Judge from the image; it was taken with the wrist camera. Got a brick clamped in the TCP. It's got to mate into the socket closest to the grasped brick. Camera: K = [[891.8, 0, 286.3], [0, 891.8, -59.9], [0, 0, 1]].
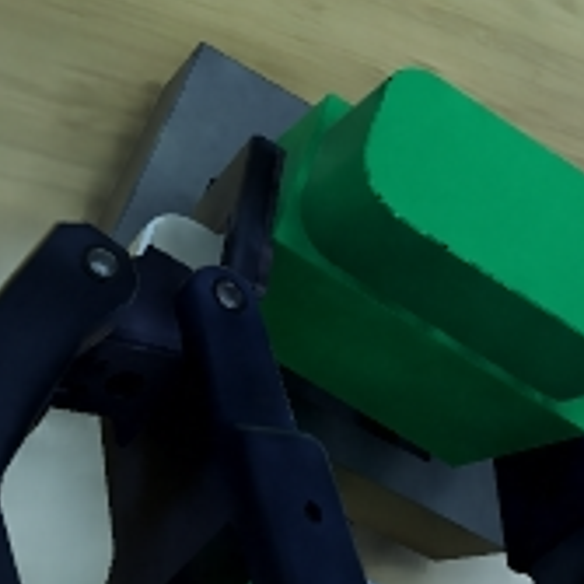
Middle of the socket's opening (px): (317, 314)
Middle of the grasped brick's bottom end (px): (344, 312)
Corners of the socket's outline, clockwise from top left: (211, 175), (454, 310), (430, 464), (153, 319)
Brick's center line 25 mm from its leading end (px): (413, 276)
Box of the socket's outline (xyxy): [153, 175, 454, 464]
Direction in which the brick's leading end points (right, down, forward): [-0.46, 0.55, 0.69]
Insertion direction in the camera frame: [-0.46, 0.56, 0.69]
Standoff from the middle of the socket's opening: 10.2 mm
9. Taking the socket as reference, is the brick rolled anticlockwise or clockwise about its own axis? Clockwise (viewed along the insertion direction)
Clockwise
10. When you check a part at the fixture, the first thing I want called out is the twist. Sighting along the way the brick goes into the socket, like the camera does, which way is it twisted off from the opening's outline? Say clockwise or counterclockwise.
clockwise
